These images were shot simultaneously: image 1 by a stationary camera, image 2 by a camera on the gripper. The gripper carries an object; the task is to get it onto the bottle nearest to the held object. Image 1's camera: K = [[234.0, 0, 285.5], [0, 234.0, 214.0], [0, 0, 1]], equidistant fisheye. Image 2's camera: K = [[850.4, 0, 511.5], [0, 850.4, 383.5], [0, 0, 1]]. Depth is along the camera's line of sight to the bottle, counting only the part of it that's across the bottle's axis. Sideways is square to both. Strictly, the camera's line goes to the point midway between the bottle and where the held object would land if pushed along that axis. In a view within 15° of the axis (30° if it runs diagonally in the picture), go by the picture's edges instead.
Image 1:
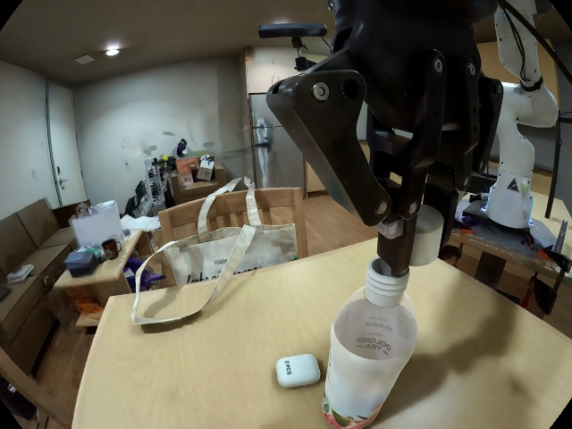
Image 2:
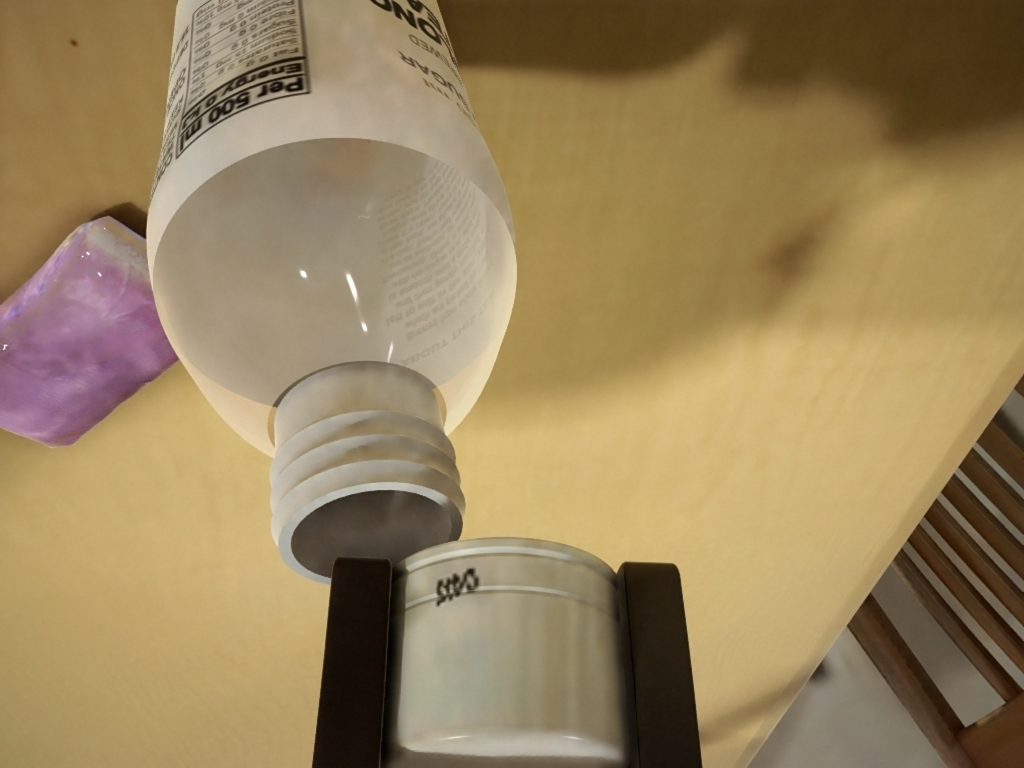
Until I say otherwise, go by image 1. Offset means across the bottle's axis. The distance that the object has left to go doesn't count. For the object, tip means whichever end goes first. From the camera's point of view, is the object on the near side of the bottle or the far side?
The far side.
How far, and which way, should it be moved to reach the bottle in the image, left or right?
13.0 mm left
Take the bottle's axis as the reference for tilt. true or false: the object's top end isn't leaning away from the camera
true
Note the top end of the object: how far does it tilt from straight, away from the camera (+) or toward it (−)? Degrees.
-12°
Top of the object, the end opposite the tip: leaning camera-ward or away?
Camera-ward
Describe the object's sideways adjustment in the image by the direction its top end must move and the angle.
Right, 3°
